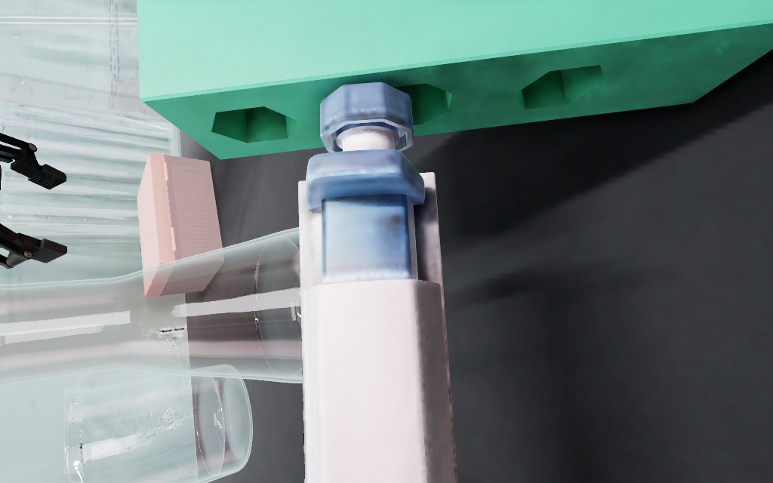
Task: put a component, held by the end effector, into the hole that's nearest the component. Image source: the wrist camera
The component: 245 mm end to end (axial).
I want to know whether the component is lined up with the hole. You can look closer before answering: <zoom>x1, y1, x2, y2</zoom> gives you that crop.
<zoom>150, 0, 600, 450</zoom>
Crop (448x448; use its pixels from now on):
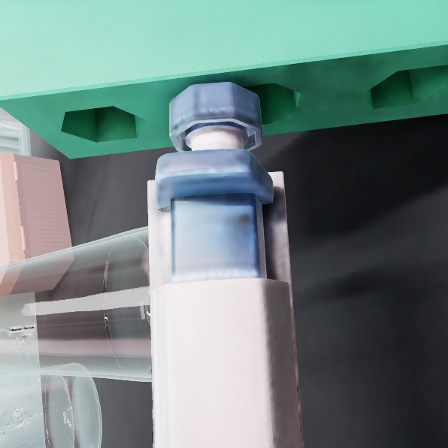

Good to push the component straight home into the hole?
No. Swing the component's tail end 3 deg to the right and 4 deg further from the camera, pivoting on its leading end. Move the component 0.78 cm to the right and 0.59 cm further from the camera. Then guide it straight in.

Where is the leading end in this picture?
[215, 106]

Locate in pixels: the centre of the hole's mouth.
[254, 107]

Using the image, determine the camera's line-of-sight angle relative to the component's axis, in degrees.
60

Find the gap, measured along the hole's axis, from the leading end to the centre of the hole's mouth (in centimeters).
0.14

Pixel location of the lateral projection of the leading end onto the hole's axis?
[254, 114]

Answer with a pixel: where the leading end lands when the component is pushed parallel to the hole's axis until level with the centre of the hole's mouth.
[214, 99]

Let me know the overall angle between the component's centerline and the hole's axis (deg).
5
